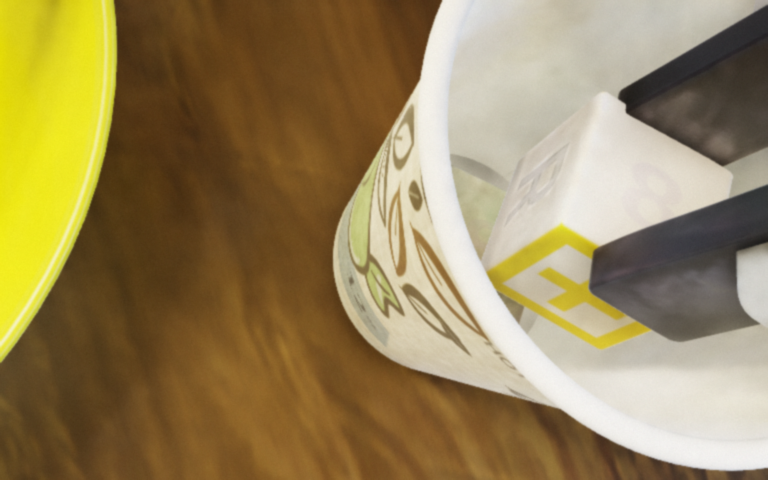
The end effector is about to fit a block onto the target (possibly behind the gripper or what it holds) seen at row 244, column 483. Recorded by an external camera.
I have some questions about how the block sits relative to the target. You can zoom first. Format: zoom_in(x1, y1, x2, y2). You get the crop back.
zoom_in(350, 80, 710, 440)
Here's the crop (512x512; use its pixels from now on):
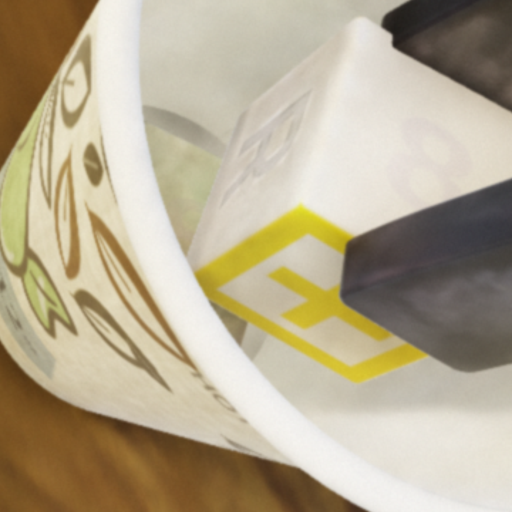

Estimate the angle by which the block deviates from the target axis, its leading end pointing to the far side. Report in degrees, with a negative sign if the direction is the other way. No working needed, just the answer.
-9

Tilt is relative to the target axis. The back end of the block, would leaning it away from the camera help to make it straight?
No

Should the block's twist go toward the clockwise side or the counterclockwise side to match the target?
counterclockwise

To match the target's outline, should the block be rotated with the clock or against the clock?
against

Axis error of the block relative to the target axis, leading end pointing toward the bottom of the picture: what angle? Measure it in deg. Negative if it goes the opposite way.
+8

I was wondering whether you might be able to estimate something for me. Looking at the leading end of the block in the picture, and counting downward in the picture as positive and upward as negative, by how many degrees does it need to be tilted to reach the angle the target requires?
-8°

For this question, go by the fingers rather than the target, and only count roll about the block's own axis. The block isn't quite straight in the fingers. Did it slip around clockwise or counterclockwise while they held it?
It slipped around clockwise, 6 degrees.

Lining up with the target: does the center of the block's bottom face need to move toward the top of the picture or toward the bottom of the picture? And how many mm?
Up, 7 mm

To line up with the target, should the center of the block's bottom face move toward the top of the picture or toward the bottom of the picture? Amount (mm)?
Up, 7 mm

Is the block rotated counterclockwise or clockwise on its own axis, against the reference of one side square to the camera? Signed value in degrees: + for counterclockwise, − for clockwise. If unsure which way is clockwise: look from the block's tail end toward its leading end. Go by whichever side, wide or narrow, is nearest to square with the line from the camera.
+34

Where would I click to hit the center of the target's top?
x=190, y=234

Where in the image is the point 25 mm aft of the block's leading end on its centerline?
x=412, y=177

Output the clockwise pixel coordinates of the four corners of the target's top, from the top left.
x=139, y=115, x=295, y=190, x=241, y=354, x=77, y=281

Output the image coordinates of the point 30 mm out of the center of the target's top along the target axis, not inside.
x=276, y=199

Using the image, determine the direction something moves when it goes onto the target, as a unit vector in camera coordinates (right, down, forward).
[-0.29, 0.17, 0.94]

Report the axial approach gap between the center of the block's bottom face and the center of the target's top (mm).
32 mm

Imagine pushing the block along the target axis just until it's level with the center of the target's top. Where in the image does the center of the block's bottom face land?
x=199, y=276
